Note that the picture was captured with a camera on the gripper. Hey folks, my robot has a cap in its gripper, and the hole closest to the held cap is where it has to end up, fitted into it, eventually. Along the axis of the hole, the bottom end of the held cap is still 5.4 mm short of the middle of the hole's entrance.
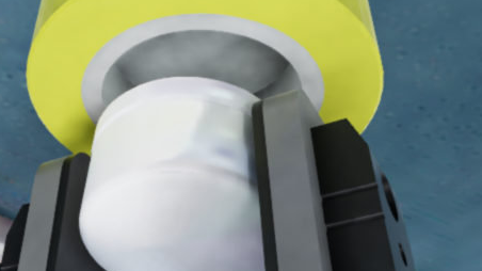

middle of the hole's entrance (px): (200, 98)
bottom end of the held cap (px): (189, 141)
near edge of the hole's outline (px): (202, 28)
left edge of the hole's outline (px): (101, 96)
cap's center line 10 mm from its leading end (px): (186, 192)
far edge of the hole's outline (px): (199, 156)
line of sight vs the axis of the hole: 51 deg
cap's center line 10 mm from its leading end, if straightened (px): (188, 196)
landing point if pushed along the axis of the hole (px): (190, 115)
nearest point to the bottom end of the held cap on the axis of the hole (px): (200, 125)

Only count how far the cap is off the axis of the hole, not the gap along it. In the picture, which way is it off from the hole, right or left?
left

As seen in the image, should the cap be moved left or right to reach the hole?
Right

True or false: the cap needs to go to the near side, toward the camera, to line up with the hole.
True

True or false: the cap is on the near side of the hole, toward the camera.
False

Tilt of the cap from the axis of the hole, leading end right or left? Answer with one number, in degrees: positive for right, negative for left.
1

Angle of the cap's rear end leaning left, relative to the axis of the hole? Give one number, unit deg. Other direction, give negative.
1

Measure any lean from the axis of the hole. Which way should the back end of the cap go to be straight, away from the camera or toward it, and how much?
Away from the camera, 6 degrees.
